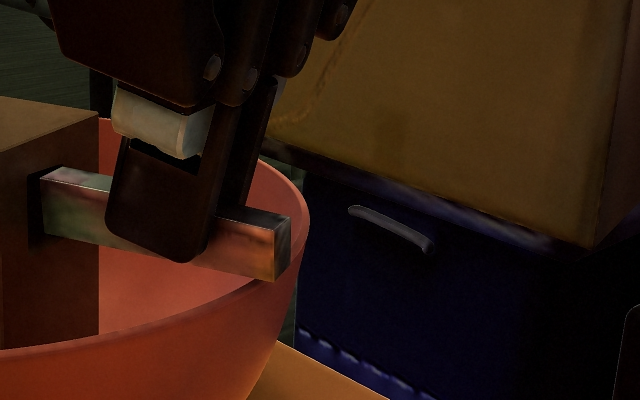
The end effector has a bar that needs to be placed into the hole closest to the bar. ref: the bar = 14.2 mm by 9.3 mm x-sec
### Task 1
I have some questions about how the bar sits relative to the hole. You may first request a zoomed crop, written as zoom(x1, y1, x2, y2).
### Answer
zoom(0, 60, 300, 360)
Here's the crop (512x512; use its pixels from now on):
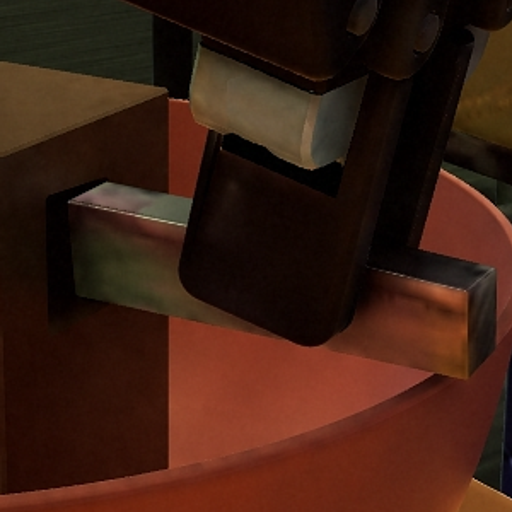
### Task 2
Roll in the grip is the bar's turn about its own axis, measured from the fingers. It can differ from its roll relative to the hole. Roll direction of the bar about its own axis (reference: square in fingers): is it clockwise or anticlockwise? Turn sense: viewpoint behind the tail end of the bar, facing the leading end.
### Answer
Anticlockwise
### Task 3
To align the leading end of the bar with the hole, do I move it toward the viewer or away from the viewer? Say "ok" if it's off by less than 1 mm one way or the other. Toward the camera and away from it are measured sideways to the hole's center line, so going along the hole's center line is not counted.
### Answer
Away
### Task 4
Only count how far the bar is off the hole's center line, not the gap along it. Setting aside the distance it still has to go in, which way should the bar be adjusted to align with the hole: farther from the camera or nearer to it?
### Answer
Farther
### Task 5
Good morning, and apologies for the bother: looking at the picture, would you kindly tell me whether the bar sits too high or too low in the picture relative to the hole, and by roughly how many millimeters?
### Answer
Too high, by 2.5 mm
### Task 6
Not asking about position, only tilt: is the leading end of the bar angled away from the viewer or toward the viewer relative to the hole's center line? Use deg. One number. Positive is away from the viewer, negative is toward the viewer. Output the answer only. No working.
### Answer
0.4
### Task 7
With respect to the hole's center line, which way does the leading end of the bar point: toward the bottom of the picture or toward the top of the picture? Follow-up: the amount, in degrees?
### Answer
1.1° up
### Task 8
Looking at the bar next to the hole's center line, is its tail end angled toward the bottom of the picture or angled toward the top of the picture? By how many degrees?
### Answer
1.1° down
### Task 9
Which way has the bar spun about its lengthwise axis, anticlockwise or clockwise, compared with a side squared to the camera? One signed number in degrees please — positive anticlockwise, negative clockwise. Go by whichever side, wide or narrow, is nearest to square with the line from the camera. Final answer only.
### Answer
29.7
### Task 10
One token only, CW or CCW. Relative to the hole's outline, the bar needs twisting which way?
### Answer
CW
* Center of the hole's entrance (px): (79,252)
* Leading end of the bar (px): (89,235)
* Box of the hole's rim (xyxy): [45, 169, 110, 338]
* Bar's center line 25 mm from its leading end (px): (253,271)
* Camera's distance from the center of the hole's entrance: 26.2 cm
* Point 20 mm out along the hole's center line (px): (209,278)
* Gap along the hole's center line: 1.9 mm
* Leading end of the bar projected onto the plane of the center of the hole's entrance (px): (77,233)
